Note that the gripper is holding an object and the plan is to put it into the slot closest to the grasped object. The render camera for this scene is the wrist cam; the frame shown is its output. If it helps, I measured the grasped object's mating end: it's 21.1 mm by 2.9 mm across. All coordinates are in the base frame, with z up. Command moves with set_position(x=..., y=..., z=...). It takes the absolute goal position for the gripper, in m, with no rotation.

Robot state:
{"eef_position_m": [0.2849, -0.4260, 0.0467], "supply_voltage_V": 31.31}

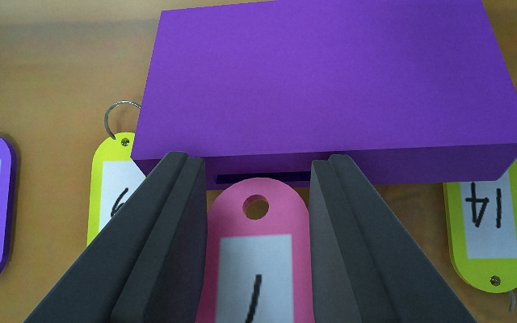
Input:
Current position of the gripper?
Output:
[0.2849, -0.4260, 0.0467]
